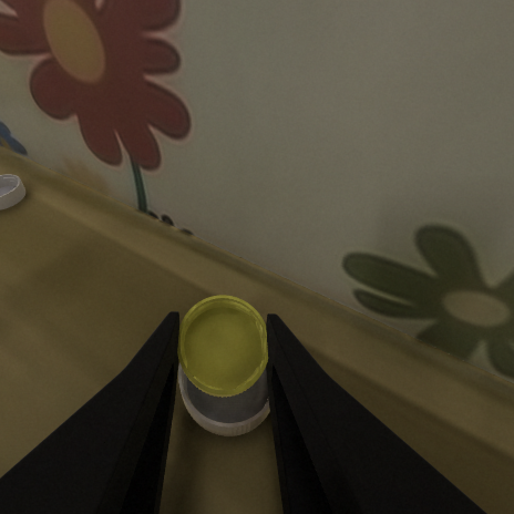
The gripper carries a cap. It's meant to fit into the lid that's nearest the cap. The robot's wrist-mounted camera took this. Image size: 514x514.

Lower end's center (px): (222, 347)
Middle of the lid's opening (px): (228, 368)
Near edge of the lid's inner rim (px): (229, 423)
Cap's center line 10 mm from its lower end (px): (223, 341)
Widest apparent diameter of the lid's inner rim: 99 px
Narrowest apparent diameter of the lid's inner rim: 94 px
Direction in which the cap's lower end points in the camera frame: [0.00, 0.58, 0.82]
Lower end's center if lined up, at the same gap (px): (227, 338)
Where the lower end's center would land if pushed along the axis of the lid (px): (223, 377)

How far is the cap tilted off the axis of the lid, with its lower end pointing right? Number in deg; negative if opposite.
-2

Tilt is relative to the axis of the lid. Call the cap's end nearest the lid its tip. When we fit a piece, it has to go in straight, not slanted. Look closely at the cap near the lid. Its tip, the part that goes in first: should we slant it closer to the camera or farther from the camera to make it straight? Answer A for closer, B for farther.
A

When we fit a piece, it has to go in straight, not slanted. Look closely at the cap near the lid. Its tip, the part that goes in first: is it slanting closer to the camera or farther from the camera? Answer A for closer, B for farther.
B

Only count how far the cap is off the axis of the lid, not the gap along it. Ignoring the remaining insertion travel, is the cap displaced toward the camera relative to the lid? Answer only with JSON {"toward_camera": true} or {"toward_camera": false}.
{"toward_camera": true}

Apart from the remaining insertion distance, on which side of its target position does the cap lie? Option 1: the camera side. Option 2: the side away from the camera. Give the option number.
1
